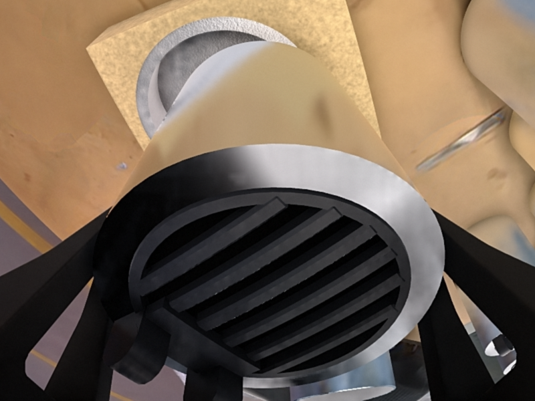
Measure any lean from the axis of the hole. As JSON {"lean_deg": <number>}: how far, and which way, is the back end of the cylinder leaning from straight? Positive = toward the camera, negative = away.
{"lean_deg": 10}

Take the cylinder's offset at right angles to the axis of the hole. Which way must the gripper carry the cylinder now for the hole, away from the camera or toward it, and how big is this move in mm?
Away from the camera, 2.3 mm.

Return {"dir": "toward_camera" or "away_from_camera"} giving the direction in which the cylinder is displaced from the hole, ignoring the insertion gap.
{"dir": "toward_camera"}

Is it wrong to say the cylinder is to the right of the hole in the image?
No

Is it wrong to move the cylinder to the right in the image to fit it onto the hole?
Yes
